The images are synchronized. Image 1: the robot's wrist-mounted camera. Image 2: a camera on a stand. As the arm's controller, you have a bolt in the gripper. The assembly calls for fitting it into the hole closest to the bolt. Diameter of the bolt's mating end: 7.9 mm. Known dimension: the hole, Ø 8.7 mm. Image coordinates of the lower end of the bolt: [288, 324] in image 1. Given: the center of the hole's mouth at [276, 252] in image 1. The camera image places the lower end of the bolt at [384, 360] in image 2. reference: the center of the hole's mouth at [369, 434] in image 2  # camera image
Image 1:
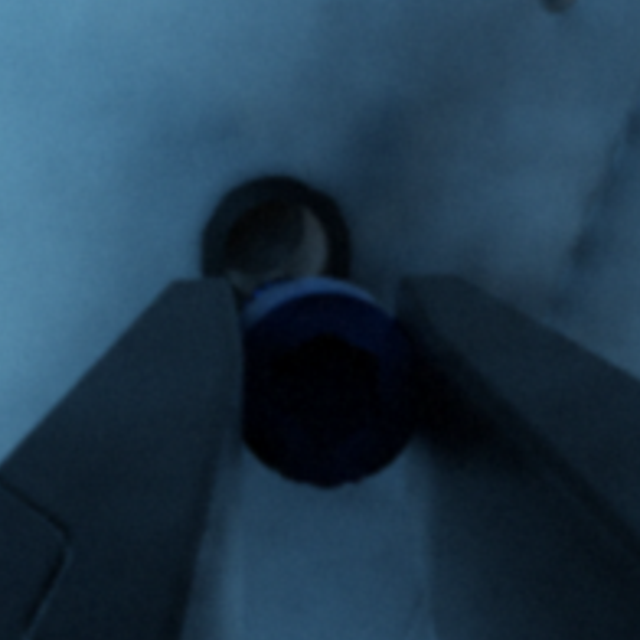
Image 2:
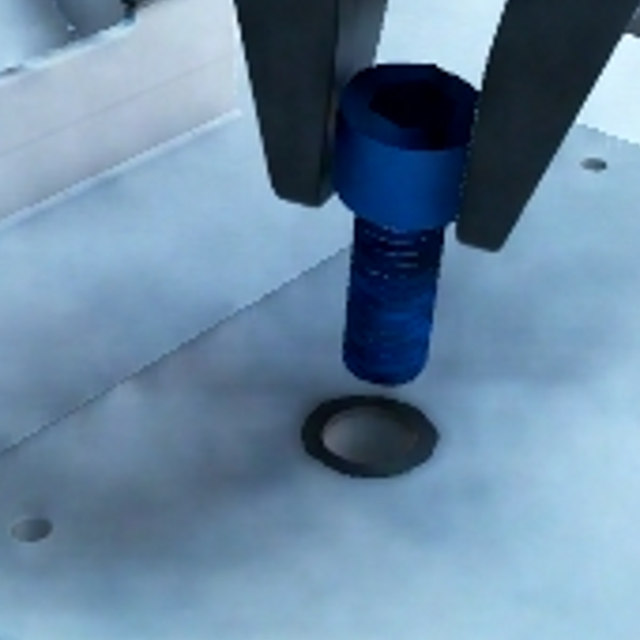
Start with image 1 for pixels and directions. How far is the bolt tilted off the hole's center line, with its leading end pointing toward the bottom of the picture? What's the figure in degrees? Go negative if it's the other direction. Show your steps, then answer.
Leading end at [288, 324]
20 mm back along its center line: [314, 368]
If it were straight, that would be at [345, 409]
The difference has a component of 40.2 px toward the top of the picture
At about 14.36 px/mm, that's 40.2 / 14.36 = 2.8 mm
Its tail end leans asin(2.8 / 20) = 8° that way, so its leading end points toward the bottom of the picture
Answer: 8

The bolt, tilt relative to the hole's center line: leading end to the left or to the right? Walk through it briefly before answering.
Leading end at [288, 324]
20 mm back along its center line: [314, 368]
If it were straight, that would be at [345, 409]
The difference has a component of 30.6 px to the left
At about 14.55 px/mm, that's 30.6 / 14.55 = 2.1 mm
Its tail end leans asin(2.1 / 20) = 6° that way, so its leading end points to the right
Answer: right

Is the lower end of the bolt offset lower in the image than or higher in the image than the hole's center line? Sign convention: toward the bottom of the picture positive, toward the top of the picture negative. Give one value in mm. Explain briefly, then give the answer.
Leading end at [288, 324], hole at [276, 252]
Gap along the axis ≈ 5.3 mm
Pushed straight in, it lands at [276, 306]
Its miss has a component of 54.5 px toward the bottom of the picture
Scale that way ≈ 11.71 px/mm
Offset = 54.5 / 11.71 = 4.7 mm
Answer: 4.7
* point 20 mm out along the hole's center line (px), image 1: [328, 319]
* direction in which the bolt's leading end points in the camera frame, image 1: [0.01, 0.04, 1.00]
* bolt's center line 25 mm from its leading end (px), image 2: [410, 134]
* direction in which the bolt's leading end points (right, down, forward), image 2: [-0.13, 0.63, 0.76]
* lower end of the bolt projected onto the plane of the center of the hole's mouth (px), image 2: [382, 407]

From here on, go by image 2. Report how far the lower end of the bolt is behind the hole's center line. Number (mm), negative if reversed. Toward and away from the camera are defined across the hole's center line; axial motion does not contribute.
4.5

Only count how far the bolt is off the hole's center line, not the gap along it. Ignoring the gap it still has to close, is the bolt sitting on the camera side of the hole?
No

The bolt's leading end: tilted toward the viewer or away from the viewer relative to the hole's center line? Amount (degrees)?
away, 9°
